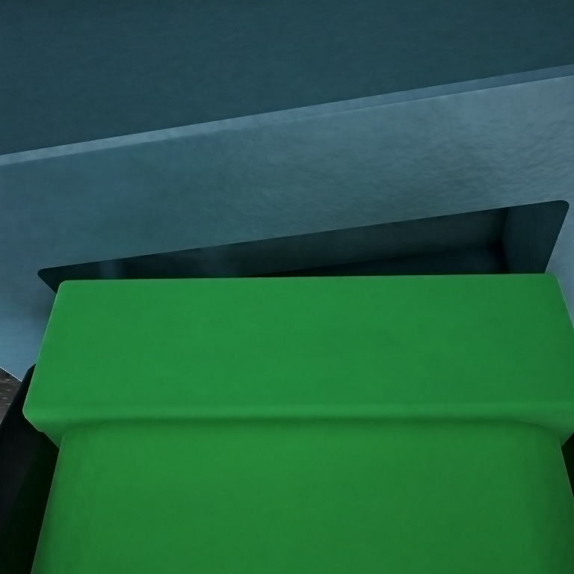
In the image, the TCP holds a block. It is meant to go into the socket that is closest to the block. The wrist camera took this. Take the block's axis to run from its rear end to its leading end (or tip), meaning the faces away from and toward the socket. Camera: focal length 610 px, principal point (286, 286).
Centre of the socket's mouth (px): (307, 303)
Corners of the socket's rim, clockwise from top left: (32, 270), (572, 198), (523, 329), (135, 371)
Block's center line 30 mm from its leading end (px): (308, 559)
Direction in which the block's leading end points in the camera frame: [0.01, -0.82, 0.58]
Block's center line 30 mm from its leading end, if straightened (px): (320, 563)
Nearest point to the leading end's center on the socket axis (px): (309, 333)
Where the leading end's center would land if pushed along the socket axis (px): (304, 309)

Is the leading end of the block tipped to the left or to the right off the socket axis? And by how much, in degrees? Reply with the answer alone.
Right, 3°

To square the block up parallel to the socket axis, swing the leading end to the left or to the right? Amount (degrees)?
Left, 3°

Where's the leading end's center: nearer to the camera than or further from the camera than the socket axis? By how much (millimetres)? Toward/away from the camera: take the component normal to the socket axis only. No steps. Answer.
Further, 2.0 mm

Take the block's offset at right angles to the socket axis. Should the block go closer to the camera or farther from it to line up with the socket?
Closer

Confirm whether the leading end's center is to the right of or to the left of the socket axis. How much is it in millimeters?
Left, 0.5 mm

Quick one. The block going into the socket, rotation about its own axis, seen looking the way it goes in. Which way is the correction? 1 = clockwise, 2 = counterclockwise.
2

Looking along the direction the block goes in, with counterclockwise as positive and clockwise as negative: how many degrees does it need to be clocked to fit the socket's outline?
8°

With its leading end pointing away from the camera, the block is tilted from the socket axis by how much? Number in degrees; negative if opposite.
5

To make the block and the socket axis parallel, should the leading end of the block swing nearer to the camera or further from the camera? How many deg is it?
Nearer, 5°
